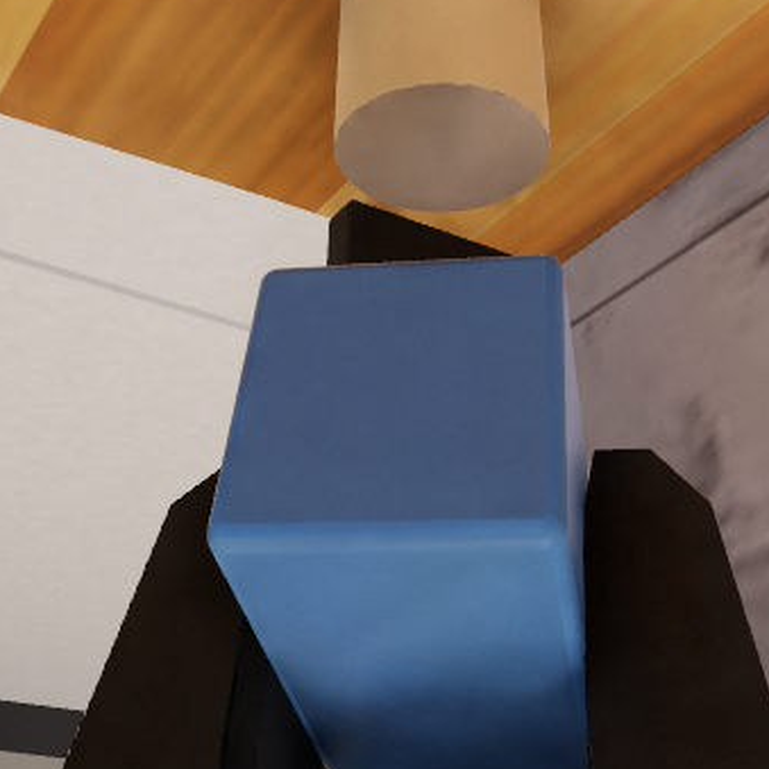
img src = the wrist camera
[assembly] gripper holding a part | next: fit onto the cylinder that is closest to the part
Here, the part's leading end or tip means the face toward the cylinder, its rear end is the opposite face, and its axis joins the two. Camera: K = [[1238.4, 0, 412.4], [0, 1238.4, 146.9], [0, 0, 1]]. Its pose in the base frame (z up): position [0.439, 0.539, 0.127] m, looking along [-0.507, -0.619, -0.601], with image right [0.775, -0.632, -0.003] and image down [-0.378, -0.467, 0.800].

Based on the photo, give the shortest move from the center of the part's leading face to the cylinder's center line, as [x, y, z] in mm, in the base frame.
[-2.7, -2.3, 0.0]
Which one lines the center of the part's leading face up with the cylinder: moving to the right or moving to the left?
left
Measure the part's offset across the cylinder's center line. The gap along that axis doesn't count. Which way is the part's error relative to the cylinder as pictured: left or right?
Right
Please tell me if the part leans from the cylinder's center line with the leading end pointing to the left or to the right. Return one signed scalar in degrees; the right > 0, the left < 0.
4.1
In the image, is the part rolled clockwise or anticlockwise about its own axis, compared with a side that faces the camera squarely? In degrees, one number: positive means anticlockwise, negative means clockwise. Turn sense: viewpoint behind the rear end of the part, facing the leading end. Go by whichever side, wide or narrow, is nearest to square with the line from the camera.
10.3
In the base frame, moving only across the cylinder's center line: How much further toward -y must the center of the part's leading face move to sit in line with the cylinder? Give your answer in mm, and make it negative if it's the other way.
2.3
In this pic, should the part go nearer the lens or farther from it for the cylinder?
Farther
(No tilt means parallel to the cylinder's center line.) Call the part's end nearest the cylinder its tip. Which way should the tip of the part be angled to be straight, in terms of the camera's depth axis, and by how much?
Toward the camera, 11.4°
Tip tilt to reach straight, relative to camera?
11.4° toward the camera.
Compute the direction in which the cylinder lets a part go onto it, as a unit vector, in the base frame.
[0.00, 0.00, -1.00]
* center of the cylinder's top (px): x=441, y=153
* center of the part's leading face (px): x=453, y=443
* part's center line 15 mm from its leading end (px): x=444, y=570
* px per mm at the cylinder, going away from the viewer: 4.6
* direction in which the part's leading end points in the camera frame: [0.08, -0.66, 0.74]
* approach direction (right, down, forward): [0.00, -0.80, 0.60]
